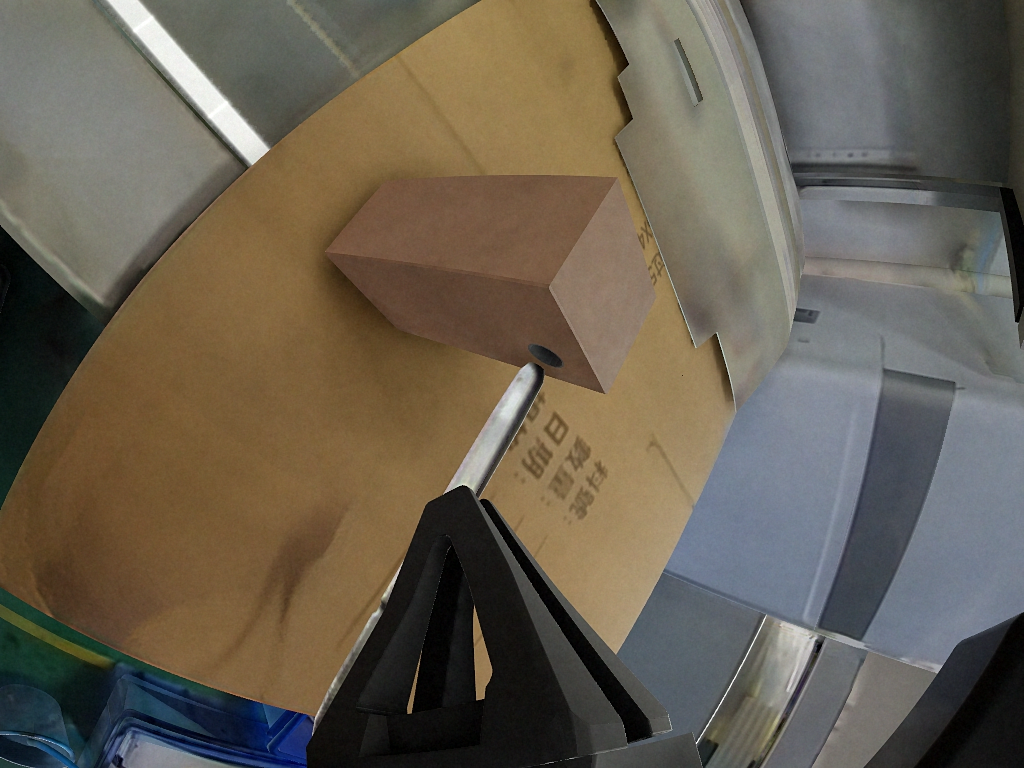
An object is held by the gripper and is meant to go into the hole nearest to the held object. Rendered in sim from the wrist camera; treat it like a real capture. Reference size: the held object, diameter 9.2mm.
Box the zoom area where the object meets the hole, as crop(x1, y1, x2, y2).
crop(500, 310, 630, 440)
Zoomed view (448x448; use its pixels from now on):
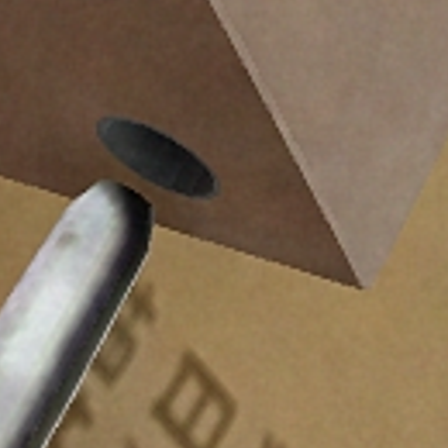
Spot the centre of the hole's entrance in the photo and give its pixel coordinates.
(157, 158)
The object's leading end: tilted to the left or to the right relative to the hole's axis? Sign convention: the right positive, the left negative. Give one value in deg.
0
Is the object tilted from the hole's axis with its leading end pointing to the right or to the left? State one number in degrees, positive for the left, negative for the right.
0
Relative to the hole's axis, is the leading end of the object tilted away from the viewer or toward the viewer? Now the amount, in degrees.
1° away
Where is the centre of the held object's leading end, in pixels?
(128, 195)
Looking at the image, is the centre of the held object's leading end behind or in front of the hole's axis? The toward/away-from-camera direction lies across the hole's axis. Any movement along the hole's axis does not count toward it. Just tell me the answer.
Behind
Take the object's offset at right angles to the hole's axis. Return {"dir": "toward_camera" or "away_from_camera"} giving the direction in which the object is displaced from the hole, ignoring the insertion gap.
{"dir": "away_from_camera"}
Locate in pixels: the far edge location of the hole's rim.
(146, 178)
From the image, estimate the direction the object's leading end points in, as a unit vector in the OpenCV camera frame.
[0.49, -0.82, 0.30]
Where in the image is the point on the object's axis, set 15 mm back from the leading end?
(46, 335)
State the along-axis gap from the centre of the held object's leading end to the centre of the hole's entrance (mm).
2
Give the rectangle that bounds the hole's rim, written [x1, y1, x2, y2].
[101, 120, 213, 195]
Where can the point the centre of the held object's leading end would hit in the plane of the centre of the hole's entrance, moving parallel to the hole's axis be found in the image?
(136, 181)
